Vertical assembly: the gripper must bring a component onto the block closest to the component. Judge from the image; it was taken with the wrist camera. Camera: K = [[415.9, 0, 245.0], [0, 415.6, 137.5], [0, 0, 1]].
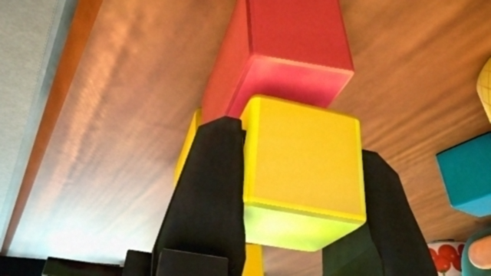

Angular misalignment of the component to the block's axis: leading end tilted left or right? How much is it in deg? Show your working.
Leading end at [288, 130]
20 mm back along its center line: [286, 196]
If it were straight, that would be at [295, 196]
The difference has a component of 9.0 px left
At about 3.91 px/mm, that's 9.0 / 3.91 = 2.3 mm
Its rear end leans asin(2.3 / 20) = 7° that way, so its leading end points right
Answer: right, 7°

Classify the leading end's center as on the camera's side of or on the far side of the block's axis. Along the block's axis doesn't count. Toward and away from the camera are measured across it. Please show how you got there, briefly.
Leading end at [288, 130], block at [266, 127]
Gap along the axis ≈ 6.9 mm
Pushed straight on, it lands at [285, 109]
Its miss has a component of 15.6 px towards the camera
Scale that way ≈ 1.8 px/mm
Offset = 15.6 / 1.8 = 8.7 mm
Answer: camera's side

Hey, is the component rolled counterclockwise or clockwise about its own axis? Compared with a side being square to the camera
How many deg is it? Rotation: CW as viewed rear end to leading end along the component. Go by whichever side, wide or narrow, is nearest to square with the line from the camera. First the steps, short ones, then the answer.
Across its leading end, its midline runs from [237, 119] to [336, 140]
Square to the camera, that would run from [235, 129] to [342, 131]
So it's rolled about 20° clockwise
Answer: clockwise, 20°

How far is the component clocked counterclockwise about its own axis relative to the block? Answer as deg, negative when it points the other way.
+1
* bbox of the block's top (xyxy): [199, 53, 359, 173]
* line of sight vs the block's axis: 58°
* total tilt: 7°
